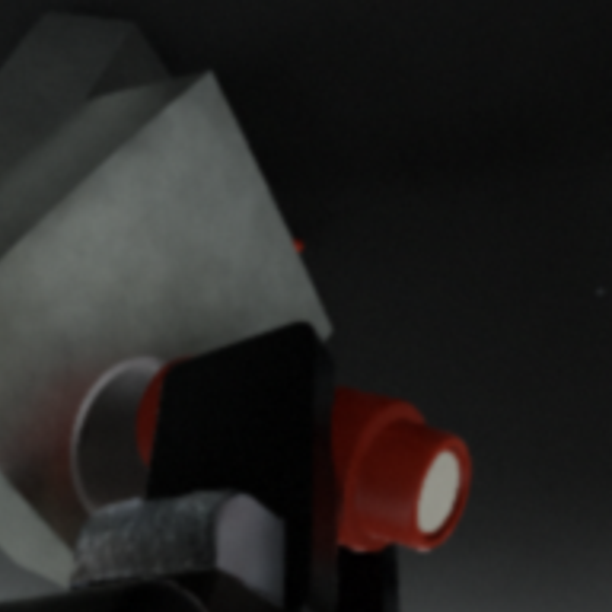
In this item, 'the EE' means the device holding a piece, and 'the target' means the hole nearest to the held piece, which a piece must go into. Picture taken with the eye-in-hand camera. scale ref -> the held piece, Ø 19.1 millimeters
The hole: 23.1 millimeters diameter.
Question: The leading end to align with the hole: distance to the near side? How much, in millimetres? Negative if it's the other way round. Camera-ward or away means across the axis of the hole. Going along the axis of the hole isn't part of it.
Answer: 5.9
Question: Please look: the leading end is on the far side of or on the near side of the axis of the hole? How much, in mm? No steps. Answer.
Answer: Far side, 5.9 mm
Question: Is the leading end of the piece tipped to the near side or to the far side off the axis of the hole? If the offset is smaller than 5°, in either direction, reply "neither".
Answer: neither
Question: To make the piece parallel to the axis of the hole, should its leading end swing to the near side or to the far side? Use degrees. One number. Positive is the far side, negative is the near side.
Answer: -2
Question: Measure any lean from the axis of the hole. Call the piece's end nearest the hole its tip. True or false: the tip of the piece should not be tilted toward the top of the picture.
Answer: True
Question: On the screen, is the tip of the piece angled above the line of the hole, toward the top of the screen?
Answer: Yes
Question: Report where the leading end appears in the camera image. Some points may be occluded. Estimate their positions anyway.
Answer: [184, 418]
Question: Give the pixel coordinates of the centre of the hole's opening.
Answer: [140, 445]
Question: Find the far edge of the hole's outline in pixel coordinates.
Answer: [193, 455]
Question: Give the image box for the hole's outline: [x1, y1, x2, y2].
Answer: [77, 365, 195, 523]
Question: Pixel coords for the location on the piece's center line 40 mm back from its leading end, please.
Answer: [415, 485]
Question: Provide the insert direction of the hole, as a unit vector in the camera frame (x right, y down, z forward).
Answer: [-0.75, -0.16, 0.64]
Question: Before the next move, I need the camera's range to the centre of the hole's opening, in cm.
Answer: 11.3 cm
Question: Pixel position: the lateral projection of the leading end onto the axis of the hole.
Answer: [149, 447]
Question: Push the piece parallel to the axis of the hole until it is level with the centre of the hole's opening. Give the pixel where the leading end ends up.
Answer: [175, 416]
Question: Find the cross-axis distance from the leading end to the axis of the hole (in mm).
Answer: 7.9 mm
